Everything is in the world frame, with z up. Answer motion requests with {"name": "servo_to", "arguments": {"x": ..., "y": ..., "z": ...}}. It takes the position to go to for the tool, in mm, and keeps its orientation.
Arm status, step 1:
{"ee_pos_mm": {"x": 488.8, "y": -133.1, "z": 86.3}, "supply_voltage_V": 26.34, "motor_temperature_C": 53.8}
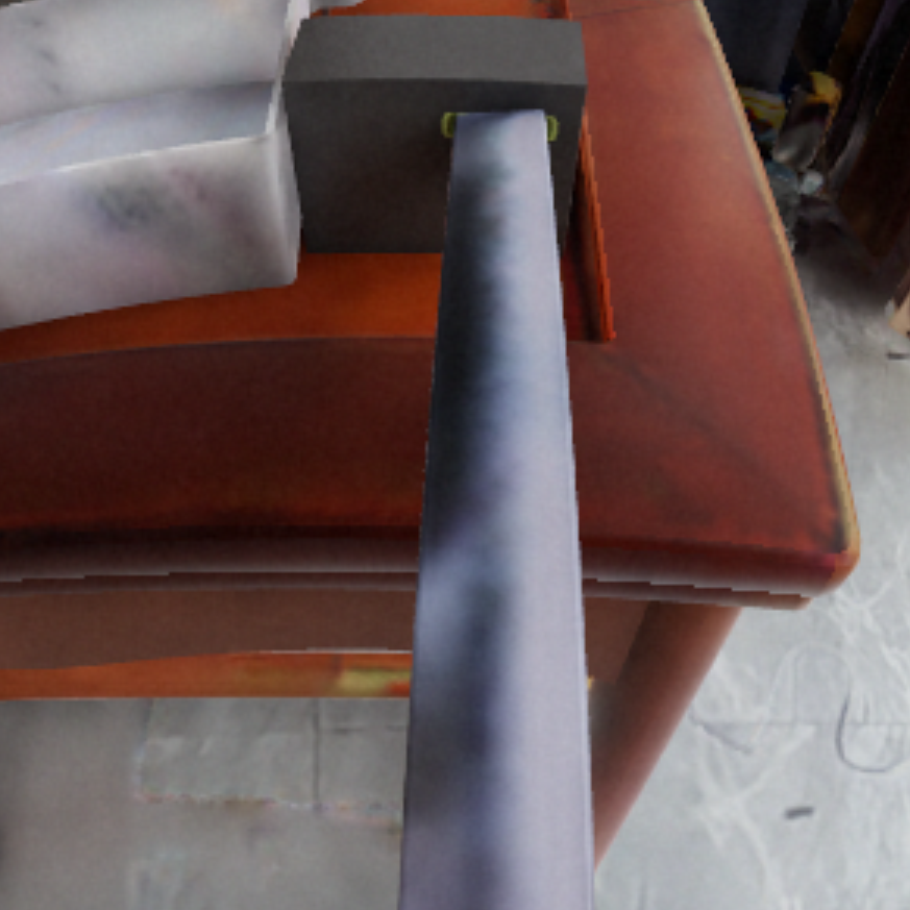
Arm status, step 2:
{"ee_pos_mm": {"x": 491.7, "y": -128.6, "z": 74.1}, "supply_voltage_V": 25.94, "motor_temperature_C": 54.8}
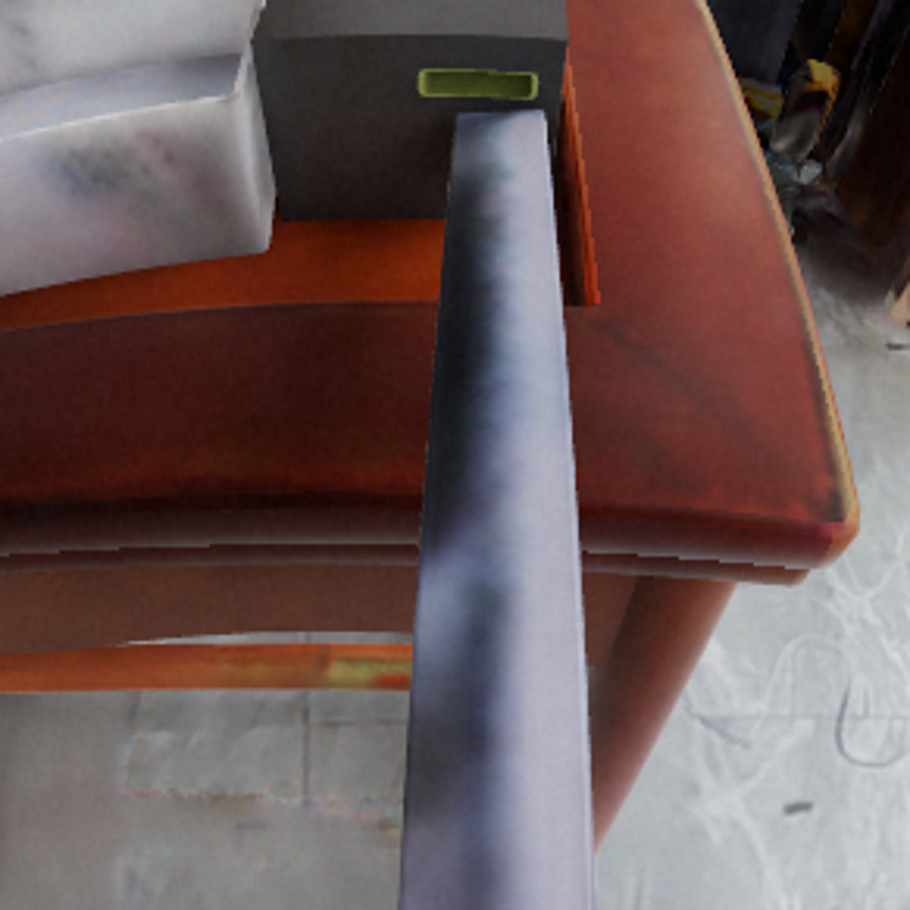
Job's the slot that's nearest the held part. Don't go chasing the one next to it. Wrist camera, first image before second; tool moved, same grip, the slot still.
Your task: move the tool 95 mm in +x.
{"name": "servo_to", "arguments": {"x": 586.7, "y": -128.6, "z": 74.1}}
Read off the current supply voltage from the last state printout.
25.94 V
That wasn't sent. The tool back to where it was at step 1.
{"name": "servo_to", "arguments": {"x": 488.8, "y": -133.1, "z": 86.3}}
